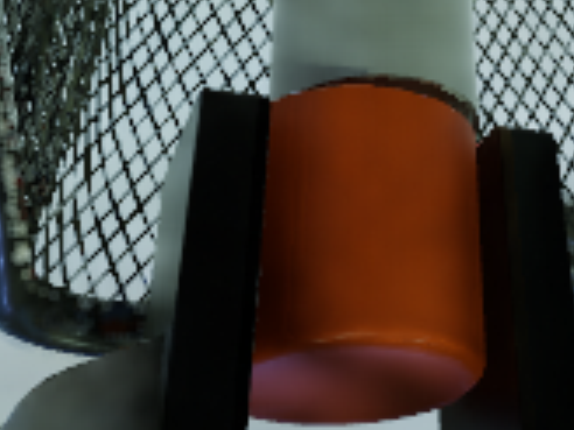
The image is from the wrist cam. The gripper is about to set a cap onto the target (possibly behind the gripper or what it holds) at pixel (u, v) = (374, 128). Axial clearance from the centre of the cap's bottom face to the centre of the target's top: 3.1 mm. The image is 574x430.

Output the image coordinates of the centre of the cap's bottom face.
[351, 146]

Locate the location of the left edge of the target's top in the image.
[265, 132]

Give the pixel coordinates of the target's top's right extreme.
[479, 125]

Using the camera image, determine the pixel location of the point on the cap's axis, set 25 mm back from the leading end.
[347, 385]

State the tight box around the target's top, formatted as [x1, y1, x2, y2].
[268, 75, 479, 175]

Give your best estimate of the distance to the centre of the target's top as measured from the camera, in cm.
14.4 cm

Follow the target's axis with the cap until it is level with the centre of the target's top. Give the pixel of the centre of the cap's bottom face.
[352, 120]

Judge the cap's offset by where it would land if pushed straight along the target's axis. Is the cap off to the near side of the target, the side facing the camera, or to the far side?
near

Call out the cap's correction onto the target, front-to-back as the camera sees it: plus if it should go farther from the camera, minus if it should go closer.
+2.0 mm

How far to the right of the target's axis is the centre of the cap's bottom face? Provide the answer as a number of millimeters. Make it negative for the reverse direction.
-2.5
